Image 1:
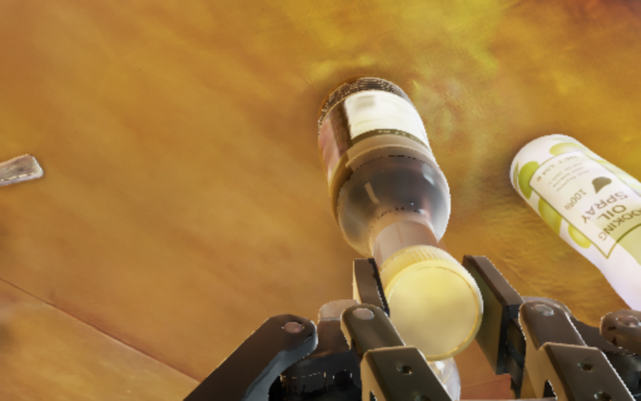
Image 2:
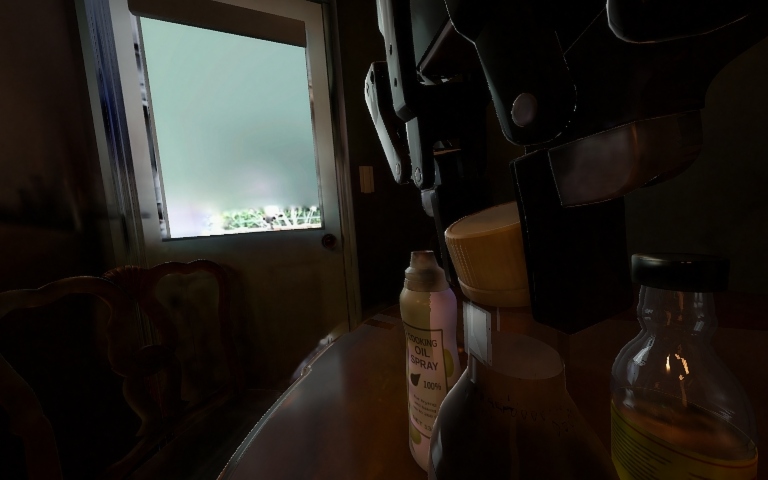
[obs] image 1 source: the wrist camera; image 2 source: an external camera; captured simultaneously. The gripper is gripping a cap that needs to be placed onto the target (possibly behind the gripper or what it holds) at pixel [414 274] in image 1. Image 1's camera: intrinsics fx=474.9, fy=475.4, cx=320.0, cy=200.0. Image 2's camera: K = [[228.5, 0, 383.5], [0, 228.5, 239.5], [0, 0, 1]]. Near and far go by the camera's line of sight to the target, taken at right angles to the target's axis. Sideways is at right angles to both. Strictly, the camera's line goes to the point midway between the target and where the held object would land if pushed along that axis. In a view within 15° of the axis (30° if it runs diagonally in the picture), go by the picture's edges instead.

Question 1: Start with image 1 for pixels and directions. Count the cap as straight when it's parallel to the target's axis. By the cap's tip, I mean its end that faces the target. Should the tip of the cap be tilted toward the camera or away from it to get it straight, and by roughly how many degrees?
Toward the camera, 18°
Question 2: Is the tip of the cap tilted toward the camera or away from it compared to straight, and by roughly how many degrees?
Away from the camera, 18°
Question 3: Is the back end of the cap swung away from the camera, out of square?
No
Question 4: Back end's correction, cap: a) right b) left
b
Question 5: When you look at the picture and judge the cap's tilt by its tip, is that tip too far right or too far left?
The tip is too far left.
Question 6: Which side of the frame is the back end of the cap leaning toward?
Right
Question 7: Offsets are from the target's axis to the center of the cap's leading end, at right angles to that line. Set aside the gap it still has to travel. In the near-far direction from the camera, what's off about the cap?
It's too far from the camera.
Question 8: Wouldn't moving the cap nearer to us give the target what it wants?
Yes
